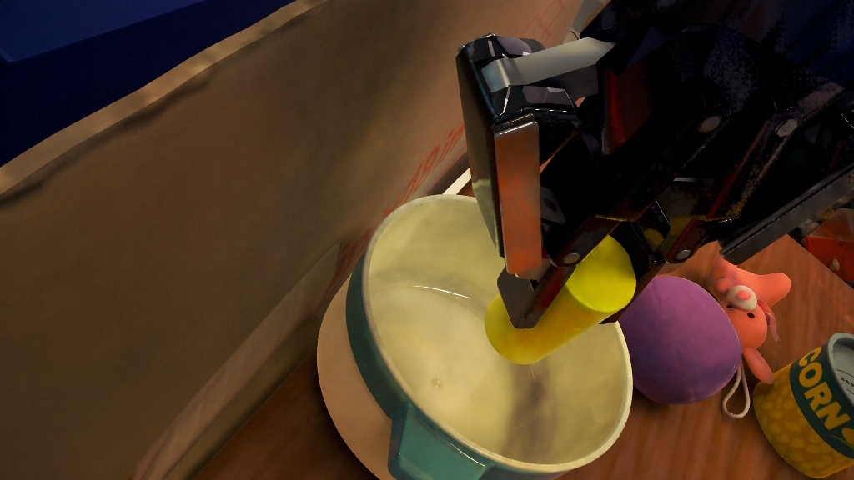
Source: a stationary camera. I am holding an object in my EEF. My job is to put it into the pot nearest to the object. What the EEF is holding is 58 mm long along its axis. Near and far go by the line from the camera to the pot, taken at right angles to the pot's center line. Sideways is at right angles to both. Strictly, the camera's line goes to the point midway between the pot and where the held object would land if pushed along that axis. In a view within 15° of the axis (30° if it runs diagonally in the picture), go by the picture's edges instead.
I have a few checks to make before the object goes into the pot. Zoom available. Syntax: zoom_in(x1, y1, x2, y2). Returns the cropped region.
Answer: zoom_in(310, 0, 790, 480)
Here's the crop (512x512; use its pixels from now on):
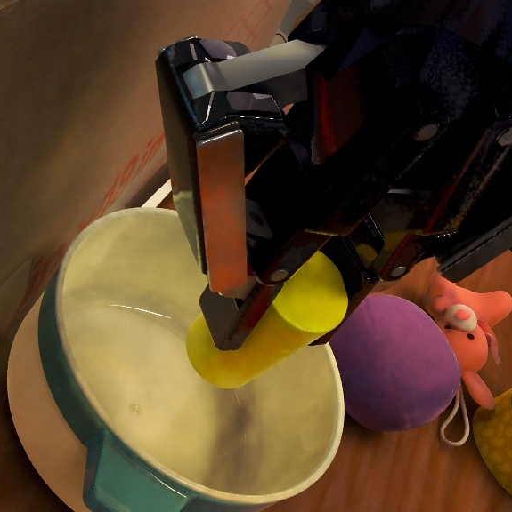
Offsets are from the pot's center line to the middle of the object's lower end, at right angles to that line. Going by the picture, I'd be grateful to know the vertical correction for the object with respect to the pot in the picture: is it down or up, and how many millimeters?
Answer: Up, 6.0 mm
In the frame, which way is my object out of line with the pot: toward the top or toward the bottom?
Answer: bottom
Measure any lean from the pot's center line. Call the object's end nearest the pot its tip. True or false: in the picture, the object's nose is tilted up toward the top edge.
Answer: True
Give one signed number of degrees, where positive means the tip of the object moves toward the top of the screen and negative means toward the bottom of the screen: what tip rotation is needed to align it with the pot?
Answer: -3
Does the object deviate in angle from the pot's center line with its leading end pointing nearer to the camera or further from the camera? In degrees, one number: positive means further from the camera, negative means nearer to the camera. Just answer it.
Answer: 15
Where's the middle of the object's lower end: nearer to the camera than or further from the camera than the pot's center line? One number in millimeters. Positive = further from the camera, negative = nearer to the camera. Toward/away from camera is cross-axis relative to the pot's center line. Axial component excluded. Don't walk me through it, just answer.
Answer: -3.7
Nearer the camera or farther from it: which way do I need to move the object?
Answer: Farther from it.
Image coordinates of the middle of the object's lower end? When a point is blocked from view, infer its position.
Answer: (222, 349)
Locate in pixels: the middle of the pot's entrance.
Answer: (209, 338)
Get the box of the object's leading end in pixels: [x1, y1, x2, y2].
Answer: [185, 312, 258, 389]
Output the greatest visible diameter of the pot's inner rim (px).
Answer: 329 px
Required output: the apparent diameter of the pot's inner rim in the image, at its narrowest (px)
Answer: 219 px
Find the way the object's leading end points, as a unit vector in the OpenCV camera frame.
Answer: [-0.34, 0.42, 0.84]
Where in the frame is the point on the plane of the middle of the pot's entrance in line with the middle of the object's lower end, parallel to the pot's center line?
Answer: (216, 355)
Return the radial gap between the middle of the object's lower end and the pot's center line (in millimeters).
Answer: 7.1 mm
